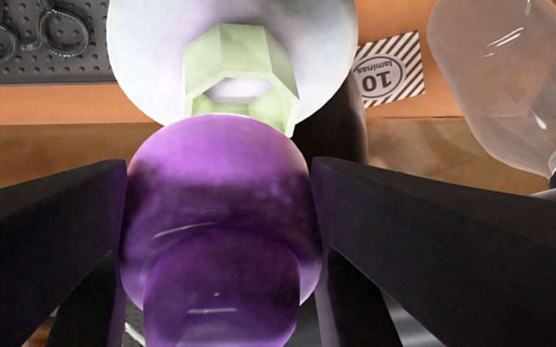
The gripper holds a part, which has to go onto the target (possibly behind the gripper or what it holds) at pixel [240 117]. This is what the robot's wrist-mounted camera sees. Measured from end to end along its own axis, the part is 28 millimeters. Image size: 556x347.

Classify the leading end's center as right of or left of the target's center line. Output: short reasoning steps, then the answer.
Leading end at x=217, y=180, target at x=240, y=117
Gap along the axis ≈ 20.3 mm
Pushed straight on, it lands at x=212, y=95
Its miss has a component of 25.6 px left
Scale that way ≈ 5.56 px/mm
Offset = 25.6 / 5.56 = 4.6 mm
Final answer: left
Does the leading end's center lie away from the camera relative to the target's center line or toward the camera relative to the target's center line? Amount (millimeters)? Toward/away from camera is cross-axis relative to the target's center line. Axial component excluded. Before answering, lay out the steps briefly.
Leading end at x=217, y=180, target at x=240, y=117
Gap along the axis ≈ 20.3 mm
Pushed straight on, it lands at x=212, y=95
Its miss has a component of 23.5 px toward the camera
Scale that way ≈ 4.22 px/mm
Offset = 23.5 / 4.22 = 5.6 mm
Final answer: 5.6 mm toward
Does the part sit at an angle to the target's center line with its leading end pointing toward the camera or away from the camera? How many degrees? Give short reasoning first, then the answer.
If it were straight, the part would be seen about 47° from end-on
It's seen about 44° from end-on
Its back end leans 47 - 44 = 3° toward the camera, so its leading end points away from the camera
Final answer: 3° away
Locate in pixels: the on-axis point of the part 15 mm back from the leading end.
x=220, y=259
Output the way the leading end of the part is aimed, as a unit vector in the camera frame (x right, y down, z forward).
[-0.04, -0.62, 0.78]
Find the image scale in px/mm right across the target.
5.5
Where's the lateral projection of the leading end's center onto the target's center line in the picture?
x=248, y=202
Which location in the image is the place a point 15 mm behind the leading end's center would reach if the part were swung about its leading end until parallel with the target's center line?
x=221, y=263
